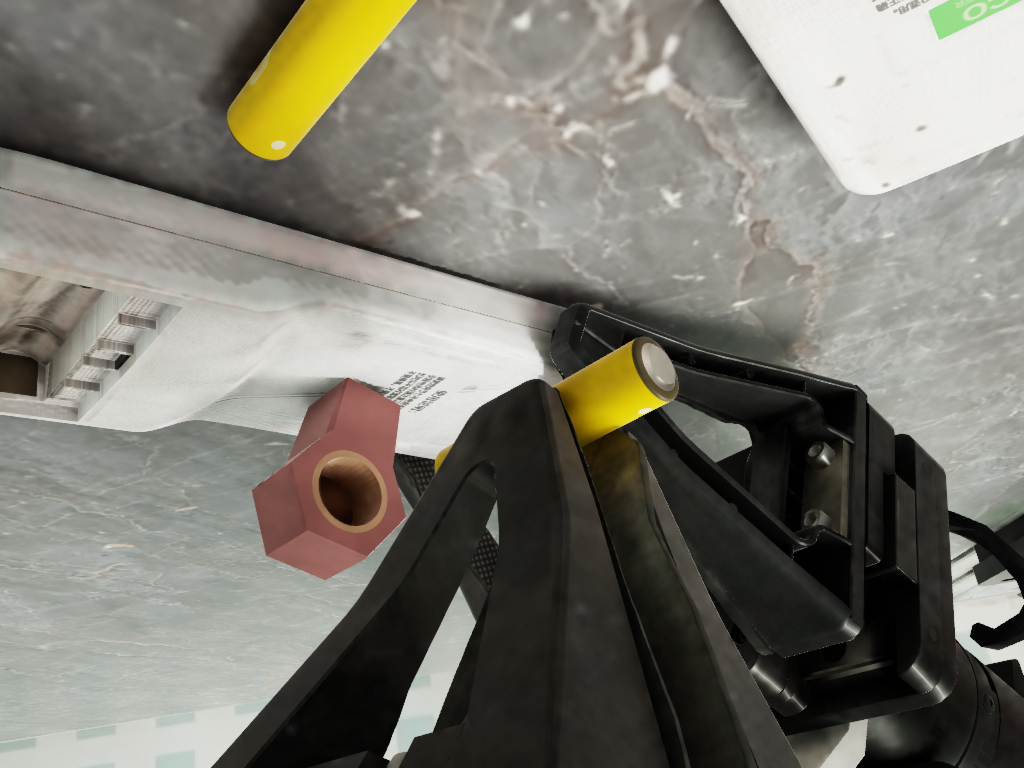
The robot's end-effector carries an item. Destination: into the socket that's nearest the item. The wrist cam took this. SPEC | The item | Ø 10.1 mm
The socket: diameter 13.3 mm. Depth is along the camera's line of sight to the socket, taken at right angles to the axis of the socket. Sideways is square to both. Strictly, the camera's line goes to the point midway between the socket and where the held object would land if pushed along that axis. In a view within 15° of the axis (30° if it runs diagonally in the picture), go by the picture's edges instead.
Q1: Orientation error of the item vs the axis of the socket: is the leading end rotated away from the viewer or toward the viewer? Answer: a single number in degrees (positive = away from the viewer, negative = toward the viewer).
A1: -7

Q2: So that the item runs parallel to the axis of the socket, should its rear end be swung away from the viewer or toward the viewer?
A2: toward

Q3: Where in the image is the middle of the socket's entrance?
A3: [350, 490]

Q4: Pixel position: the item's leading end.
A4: [451, 479]

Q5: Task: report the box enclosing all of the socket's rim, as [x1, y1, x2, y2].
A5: [318, 456, 381, 525]

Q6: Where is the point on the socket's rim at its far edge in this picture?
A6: [375, 476]

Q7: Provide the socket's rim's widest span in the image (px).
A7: 73 px

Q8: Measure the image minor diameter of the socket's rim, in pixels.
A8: 59 px

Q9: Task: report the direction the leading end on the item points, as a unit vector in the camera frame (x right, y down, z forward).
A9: [-0.71, 0.42, 0.56]

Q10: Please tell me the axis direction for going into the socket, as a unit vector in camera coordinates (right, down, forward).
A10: [-0.63, 0.40, 0.66]

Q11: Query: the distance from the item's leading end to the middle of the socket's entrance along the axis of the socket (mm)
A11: 25.4 mm

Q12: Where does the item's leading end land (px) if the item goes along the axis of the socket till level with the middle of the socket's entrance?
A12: [369, 525]

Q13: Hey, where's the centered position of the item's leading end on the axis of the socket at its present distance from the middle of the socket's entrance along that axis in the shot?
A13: [430, 440]
